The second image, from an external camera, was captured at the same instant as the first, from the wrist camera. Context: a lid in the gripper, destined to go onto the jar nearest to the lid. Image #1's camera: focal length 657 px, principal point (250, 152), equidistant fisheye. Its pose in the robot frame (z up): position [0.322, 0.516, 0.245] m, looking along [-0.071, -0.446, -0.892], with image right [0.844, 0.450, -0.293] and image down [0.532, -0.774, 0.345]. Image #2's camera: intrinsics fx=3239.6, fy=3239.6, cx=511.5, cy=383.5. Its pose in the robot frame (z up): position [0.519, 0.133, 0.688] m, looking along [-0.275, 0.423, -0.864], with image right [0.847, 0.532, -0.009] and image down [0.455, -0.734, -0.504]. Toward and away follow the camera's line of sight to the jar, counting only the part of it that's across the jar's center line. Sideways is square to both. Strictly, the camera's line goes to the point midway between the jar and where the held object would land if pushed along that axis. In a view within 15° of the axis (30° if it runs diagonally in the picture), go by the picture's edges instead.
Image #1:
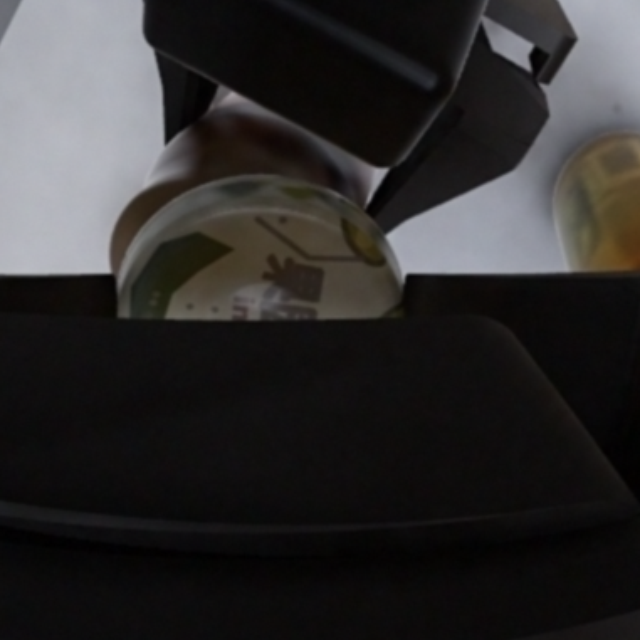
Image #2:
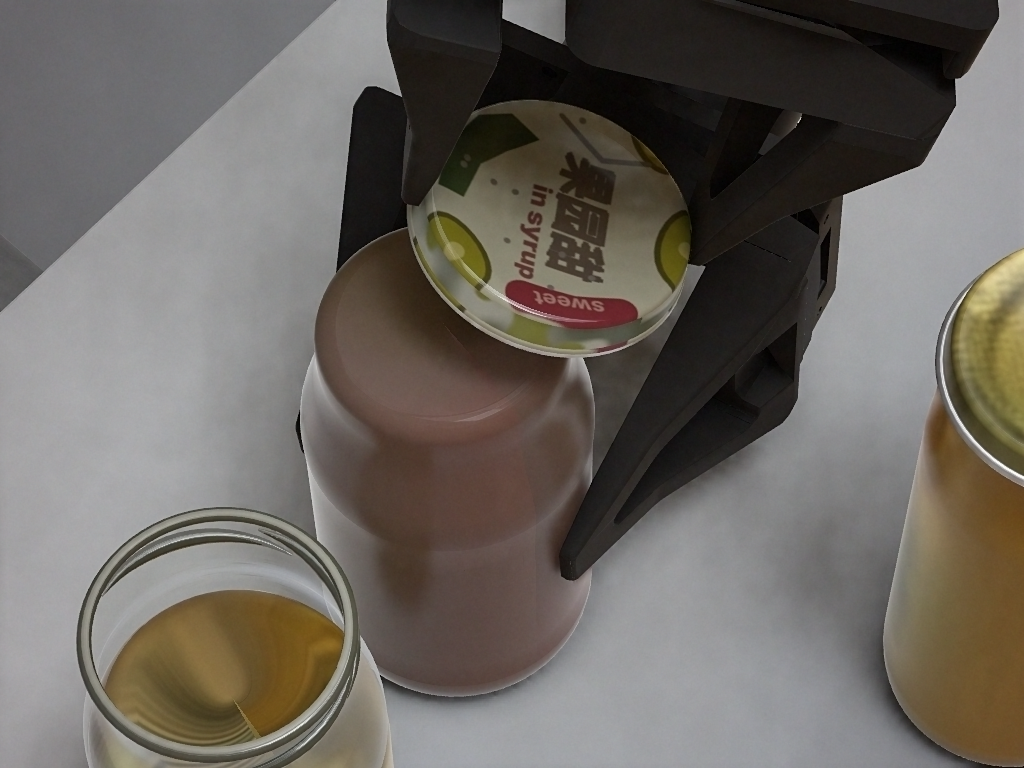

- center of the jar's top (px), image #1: (199, 287)
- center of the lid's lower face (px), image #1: (260, 309)
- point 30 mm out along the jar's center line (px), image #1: (148, 361)
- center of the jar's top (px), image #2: (442, 321)
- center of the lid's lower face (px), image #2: (546, 237)
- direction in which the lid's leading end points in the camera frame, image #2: [-0.28, 0.53, 0.80]
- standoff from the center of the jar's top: 18.4 mm
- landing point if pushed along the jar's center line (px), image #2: (546, 286)
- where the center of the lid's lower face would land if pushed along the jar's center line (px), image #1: (283, 265)
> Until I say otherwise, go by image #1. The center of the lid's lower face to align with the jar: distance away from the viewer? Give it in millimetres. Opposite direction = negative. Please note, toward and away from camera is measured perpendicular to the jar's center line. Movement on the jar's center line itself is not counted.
18.2
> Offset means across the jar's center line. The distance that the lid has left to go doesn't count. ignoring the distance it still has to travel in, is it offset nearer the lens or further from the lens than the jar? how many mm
nearer the lens, 18.2 mm
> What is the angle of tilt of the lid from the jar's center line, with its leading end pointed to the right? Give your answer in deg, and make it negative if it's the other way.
-12
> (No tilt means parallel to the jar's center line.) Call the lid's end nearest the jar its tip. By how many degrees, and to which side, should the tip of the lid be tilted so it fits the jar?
12° to the right
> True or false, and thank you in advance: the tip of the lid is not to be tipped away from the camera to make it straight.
True
